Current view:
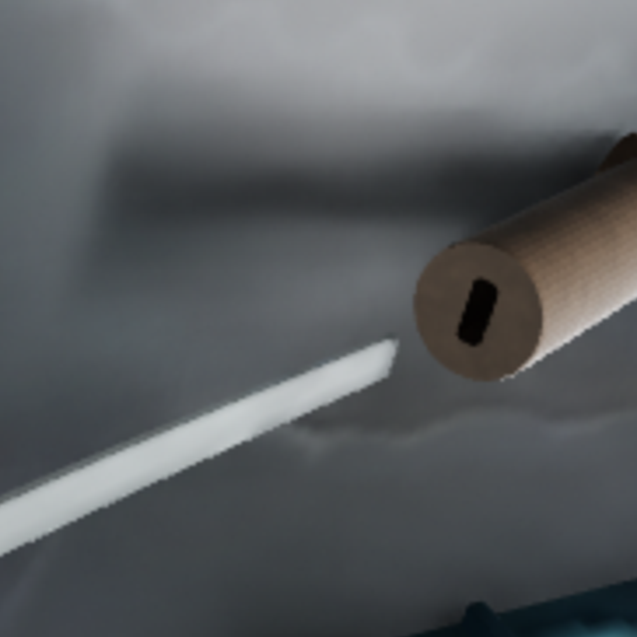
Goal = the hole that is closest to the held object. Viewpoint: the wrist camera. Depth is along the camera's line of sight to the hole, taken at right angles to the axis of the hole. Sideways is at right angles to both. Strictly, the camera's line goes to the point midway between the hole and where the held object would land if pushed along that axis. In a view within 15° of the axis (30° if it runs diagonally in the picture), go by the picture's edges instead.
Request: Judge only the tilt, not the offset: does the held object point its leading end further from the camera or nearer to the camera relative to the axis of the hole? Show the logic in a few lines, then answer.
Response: Leading end at (387, 355)
30 mm back along its center line: (185, 454)
If it were straight, that would be at (166, 476)
The difference has a component of 26.3 px nearer to the camera
At about 13.34 px/mm, that's 26.3 / 13.34 = 2.0 mm
Its rear end leans asin(2.0 / 30) = 4° that way, so its leading end points further from the camera
Answer: further
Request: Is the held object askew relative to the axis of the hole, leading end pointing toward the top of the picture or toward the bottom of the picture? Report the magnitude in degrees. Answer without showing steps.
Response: down, 1 degree
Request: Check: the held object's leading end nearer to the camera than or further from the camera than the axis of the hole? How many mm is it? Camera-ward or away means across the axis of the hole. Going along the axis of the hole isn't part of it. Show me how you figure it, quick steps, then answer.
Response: Leading end at (387, 355), hole at (477, 312)
Gap along the axis ≈ 1.2 mm
Pushed straight in, it lands at (394, 351)
Its miss has a component of 91.0 px further from the camera
Scale that way ≈ 12.18 px/mm
Offset = 91.0 / 12.18 = 7.5 mm
Answer: further, 7.5 mm
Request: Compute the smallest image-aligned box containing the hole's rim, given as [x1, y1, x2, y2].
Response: [455, 277, 498, 346]
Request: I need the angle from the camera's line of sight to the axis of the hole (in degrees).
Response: 28 degrees
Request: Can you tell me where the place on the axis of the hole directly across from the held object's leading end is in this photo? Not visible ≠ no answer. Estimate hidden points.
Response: (470, 316)
